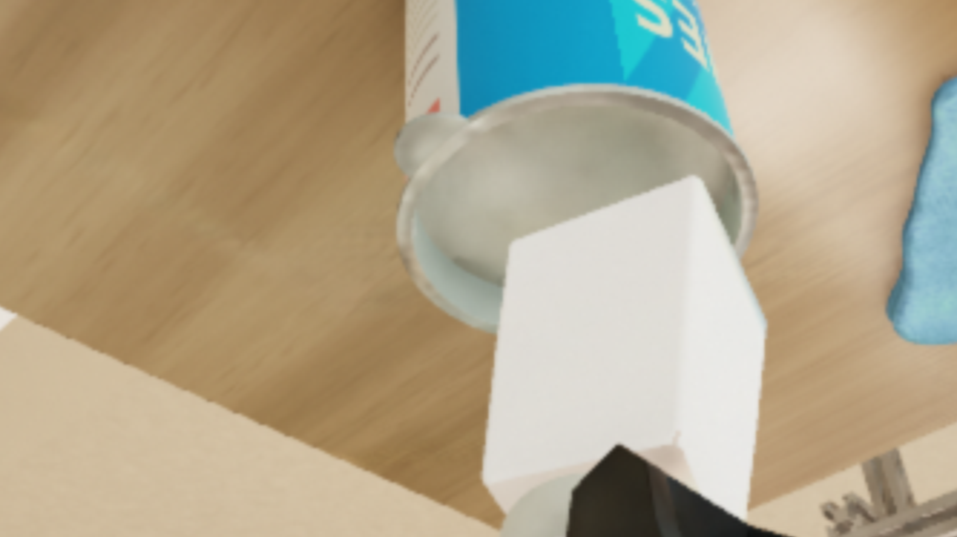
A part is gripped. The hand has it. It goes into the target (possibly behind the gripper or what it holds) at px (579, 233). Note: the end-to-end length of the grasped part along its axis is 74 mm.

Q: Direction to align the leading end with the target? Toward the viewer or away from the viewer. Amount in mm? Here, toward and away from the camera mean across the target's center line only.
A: away, 1.9 mm

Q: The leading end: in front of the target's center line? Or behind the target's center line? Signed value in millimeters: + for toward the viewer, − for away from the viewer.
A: 1.9

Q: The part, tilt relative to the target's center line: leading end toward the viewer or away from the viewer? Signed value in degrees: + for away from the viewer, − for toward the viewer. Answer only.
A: 17

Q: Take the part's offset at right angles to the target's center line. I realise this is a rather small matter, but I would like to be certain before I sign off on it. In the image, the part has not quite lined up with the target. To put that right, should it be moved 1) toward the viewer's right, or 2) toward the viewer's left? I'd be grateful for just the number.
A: 2

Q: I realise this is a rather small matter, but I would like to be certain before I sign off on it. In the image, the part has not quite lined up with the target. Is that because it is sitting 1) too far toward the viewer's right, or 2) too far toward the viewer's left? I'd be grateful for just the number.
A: 1

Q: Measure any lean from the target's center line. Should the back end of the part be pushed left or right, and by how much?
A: Right, 9°

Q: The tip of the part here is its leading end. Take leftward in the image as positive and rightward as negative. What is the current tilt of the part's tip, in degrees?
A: -9°

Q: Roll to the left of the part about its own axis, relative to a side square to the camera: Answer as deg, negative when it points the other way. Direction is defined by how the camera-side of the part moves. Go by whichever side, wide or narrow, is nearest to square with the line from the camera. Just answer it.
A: 26
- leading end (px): [635, 282]
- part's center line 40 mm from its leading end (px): [621, 436]
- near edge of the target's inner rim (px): [557, 106]
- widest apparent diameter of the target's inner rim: 331 px
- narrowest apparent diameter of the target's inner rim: 227 px
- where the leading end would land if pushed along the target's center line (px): [624, 219]
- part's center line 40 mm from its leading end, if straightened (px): [667, 482]
